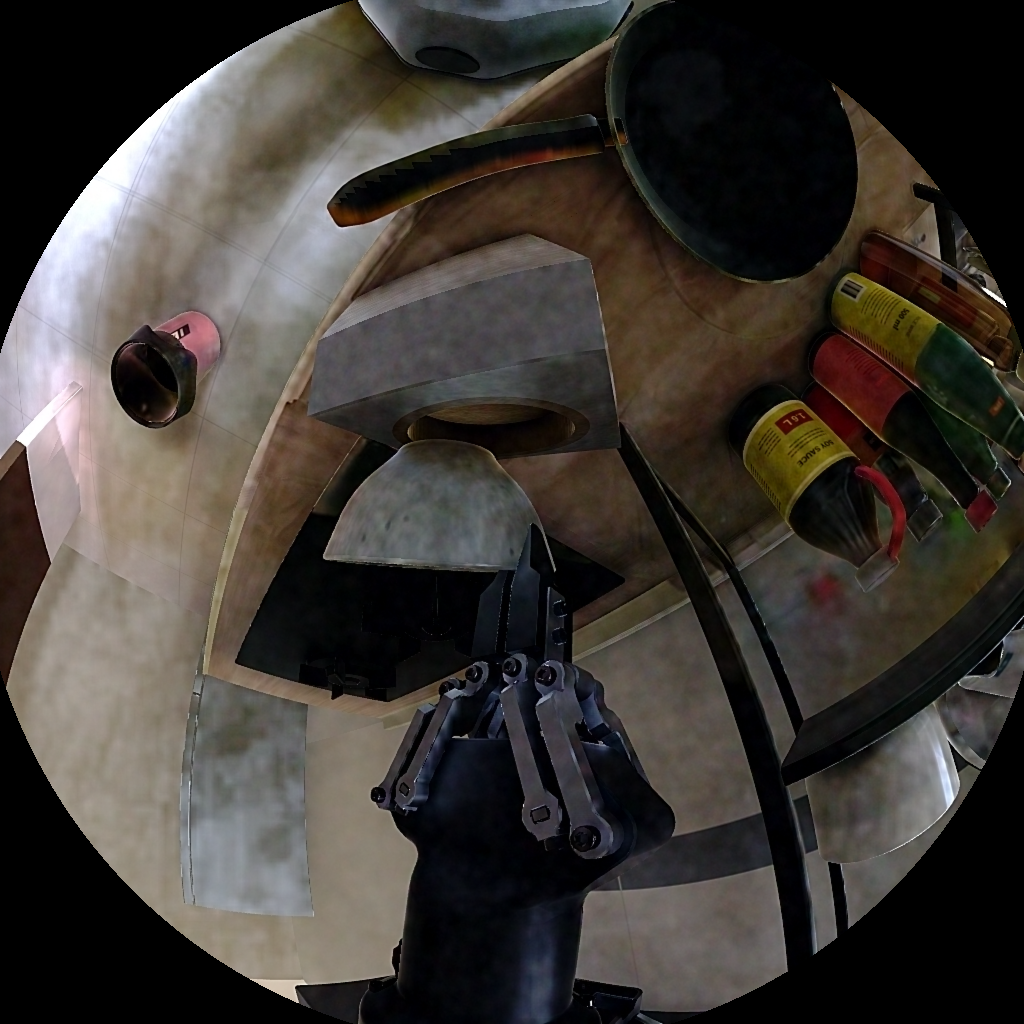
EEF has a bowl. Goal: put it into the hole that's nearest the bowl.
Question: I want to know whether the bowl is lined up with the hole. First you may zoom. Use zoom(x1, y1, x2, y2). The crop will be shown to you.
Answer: zoom(260, 260, 660, 660)
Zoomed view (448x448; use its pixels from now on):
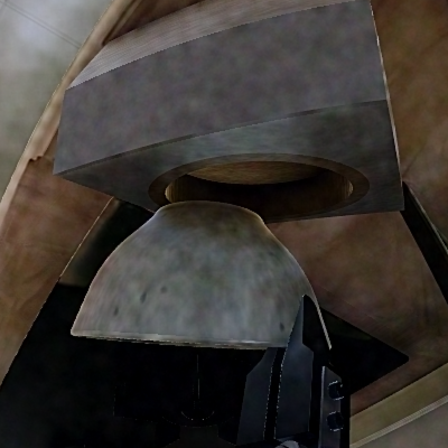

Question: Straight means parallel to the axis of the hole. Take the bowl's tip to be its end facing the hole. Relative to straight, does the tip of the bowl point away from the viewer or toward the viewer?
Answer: away

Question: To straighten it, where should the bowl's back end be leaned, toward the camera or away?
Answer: It should be leaned away from the camera.

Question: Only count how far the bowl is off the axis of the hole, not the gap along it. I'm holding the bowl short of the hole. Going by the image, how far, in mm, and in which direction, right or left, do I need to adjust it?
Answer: 23 mm, right

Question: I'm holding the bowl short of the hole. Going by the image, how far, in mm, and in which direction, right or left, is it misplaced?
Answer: 23 mm, left

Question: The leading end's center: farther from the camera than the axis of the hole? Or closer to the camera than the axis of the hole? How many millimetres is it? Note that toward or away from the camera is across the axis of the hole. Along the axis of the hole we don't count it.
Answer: closer, 2 mm

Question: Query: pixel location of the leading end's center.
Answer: (209, 219)

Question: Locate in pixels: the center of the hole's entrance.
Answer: (259, 195)

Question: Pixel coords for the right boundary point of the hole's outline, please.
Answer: (349, 195)

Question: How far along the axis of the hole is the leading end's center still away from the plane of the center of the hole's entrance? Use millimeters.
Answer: 12 mm

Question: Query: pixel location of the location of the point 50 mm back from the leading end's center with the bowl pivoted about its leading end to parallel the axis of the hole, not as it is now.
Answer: (211, 330)

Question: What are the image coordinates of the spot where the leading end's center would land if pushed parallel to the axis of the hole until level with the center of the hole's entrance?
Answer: (209, 194)

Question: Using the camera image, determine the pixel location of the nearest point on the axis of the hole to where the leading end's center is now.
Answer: (259, 219)
